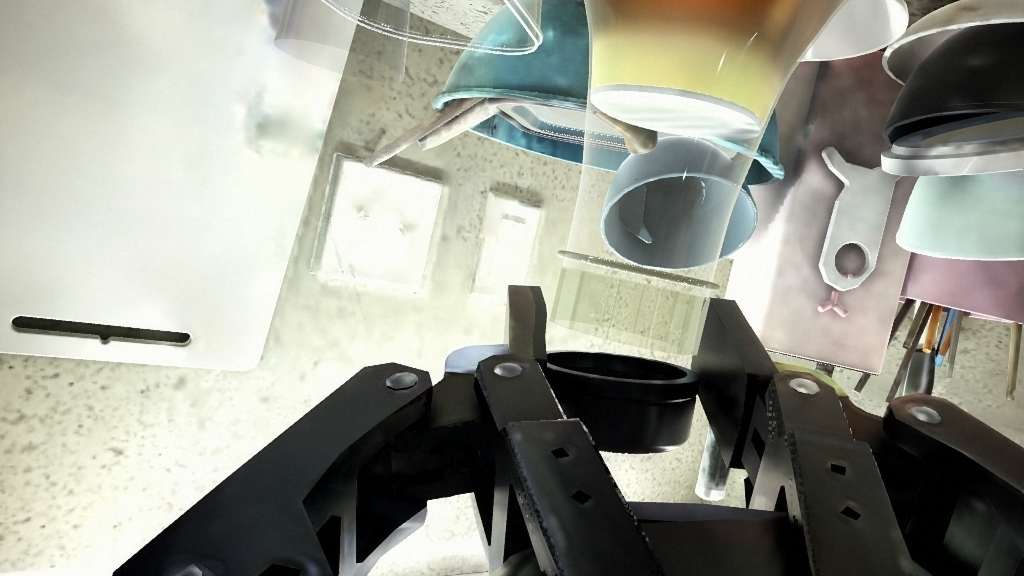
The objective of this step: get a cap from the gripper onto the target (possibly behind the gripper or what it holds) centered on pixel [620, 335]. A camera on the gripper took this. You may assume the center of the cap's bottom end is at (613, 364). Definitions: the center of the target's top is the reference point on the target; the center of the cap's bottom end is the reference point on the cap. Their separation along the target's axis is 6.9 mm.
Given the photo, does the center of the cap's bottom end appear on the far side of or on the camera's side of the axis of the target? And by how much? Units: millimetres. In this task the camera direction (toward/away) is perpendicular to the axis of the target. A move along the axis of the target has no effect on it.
Hard to tell from this view: probably between 10.0 mm to the camera's side and 2.0 mm to the far side. I'd look again from closer, or from another side.

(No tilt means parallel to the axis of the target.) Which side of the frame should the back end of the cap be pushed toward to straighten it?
Left

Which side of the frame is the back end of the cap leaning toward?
Right

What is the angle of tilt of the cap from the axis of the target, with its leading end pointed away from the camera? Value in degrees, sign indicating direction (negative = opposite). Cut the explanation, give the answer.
-1.6

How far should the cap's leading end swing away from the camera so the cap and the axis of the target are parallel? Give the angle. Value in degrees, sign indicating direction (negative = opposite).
+1.6
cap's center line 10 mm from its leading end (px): (609, 407)
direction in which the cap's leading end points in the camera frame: [0.10, -0.99, -0.06]
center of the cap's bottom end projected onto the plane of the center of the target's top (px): (620, 336)
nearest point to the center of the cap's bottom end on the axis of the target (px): (613, 364)
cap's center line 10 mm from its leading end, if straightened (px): (604, 406)
